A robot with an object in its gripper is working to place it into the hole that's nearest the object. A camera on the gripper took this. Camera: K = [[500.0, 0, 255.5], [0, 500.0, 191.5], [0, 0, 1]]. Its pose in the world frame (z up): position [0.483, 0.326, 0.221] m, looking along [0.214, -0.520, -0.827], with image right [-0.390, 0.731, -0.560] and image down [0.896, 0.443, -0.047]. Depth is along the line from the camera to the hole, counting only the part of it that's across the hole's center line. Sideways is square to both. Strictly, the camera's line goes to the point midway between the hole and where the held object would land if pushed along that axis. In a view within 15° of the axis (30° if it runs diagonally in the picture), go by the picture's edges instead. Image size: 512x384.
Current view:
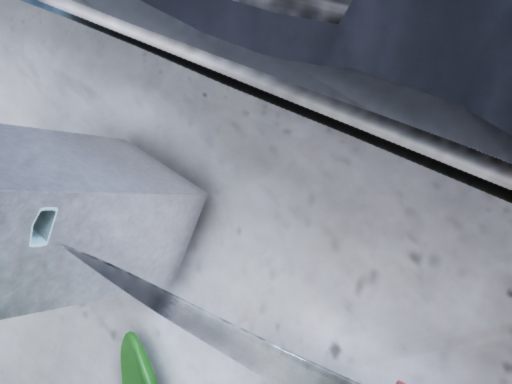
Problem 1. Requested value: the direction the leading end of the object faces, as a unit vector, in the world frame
[0.01, -0.94, 0.33]
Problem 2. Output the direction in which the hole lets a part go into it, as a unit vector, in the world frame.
[0.00, -1.00, 0.00]
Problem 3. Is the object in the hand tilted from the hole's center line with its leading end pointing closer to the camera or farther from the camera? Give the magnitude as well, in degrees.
15° closer
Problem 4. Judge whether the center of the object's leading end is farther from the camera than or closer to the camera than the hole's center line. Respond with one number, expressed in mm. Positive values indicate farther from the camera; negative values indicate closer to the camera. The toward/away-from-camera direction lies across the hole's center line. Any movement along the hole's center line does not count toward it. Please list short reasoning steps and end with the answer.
Leading end at (59, 243), hole at (42, 227)
Gap along the axis ≈ 7.6 mm
Pushed straight in, it lands at (43, 227)
Its miss has a component of 1.1 px farther from the camera
Scale that way ≈ 3.18 px/mm
Offset = 1.1 / 3.18 = 0.3 mm
Answer: +0.3
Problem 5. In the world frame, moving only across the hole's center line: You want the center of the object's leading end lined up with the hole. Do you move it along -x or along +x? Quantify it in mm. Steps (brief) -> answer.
Move down in the image ≈ 0.1 mm, along [0.80, 0.00, 0.60]
Move farther from the camera ≈ -0.3 mm, along [0.60, 0.00, -0.80]
x: 0.1 × 0.8 + -0.3 × 0.6 = -0.1 mm
Answer: 0.1 mm -x
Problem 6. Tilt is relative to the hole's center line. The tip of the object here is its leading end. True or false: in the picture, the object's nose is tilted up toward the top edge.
False
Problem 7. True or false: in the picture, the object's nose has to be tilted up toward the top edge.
True
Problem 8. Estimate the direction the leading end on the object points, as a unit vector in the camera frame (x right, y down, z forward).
[-0.88, -0.42, 0.22]
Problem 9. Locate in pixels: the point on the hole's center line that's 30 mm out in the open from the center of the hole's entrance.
(116, 296)
